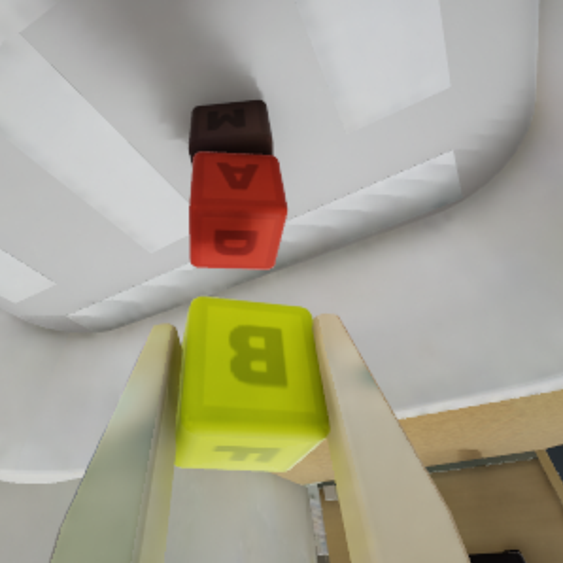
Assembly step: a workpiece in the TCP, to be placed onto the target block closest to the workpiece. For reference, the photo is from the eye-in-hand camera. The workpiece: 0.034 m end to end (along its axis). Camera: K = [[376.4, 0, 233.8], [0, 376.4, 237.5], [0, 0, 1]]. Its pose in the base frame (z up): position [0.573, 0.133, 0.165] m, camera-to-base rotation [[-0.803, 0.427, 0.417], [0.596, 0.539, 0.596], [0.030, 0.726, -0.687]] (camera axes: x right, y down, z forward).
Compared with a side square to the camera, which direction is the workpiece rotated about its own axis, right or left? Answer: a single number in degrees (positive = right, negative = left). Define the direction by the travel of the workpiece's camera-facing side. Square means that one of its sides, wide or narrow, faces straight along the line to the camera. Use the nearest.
13
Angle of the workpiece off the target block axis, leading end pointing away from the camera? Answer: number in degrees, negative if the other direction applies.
1
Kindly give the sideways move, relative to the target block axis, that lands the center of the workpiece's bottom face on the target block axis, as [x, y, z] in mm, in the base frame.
[-0.2, -1.0, 0.0]
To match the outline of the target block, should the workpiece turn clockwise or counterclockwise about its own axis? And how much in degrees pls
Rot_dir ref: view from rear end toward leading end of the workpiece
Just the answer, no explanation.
Counterclockwise, 6°
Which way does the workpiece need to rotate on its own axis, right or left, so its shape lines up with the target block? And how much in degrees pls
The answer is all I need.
Left, 6°
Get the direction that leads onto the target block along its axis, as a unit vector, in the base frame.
[0.00, 0.00, -1.00]
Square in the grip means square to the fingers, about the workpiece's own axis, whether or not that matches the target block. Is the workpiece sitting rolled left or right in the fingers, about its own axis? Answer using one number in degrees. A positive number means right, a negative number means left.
16
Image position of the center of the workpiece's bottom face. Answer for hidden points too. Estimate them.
[241, 328]
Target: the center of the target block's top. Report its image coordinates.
[235, 243]
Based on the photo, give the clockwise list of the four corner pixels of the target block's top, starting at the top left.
[191, 208], [287, 212], [272, 271], [191, 269]
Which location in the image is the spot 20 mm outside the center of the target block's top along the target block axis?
[237, 288]
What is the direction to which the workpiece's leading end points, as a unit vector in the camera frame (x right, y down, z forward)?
[-0.01, -0.72, 0.70]
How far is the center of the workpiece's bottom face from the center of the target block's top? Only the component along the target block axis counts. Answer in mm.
34.5 mm
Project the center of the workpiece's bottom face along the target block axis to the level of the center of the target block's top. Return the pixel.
[237, 244]
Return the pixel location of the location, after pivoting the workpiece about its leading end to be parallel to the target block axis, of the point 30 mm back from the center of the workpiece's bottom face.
[246, 436]
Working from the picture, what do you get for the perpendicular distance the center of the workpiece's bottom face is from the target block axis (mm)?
1.0 mm
